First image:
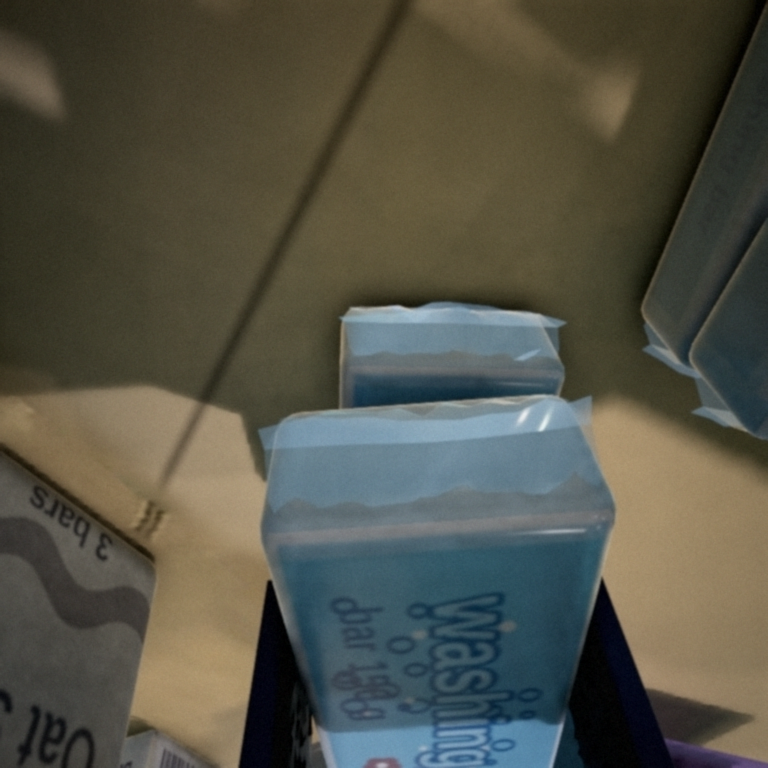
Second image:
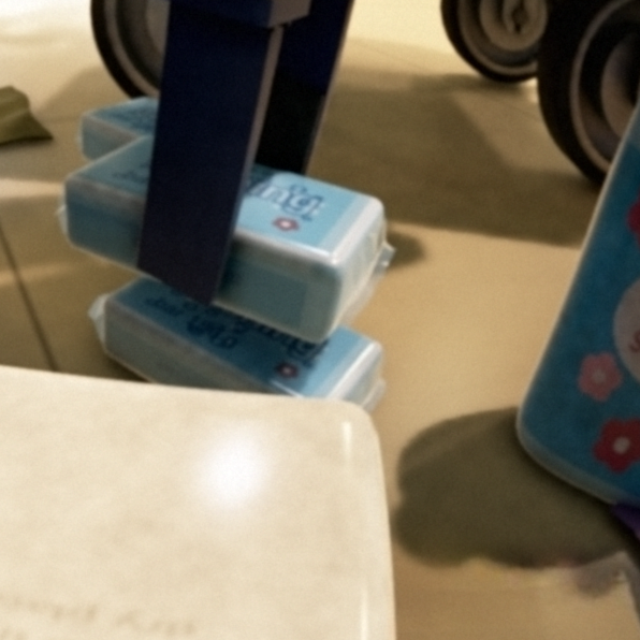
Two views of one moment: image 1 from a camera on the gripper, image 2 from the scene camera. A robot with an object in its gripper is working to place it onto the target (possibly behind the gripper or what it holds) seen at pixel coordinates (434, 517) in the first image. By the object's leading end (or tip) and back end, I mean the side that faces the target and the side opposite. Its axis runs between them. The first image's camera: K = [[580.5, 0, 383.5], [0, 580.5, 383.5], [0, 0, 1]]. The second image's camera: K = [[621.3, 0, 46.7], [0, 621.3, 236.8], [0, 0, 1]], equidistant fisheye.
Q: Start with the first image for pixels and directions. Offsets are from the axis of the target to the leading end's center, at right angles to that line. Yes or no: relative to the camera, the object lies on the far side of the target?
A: No
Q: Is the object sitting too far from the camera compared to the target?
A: No
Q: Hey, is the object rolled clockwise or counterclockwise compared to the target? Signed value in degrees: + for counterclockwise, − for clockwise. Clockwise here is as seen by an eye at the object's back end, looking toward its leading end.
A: 7
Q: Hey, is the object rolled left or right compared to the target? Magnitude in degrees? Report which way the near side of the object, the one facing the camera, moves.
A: 7° left
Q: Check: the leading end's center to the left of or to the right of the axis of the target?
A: left
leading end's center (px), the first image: (427, 566)
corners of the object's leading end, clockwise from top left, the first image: (282, 408), (561, 388), (520, 669), (341, 681)
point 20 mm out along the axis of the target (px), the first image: (444, 583)
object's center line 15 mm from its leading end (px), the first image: (434, 630)
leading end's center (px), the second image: (218, 260)
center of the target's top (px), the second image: (243, 319)
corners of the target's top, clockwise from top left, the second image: (103, 295), (182, 248), (384, 342), (323, 418)
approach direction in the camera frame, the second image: [0.05, 0.87, 0.50]
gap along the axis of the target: 0.023 m
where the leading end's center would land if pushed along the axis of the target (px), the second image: (211, 314)
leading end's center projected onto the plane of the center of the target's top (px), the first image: (418, 490)
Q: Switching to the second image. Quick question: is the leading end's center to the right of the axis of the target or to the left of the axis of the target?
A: left
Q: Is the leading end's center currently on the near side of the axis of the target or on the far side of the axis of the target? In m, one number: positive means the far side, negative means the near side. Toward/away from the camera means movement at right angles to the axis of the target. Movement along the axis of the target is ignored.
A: 0.001
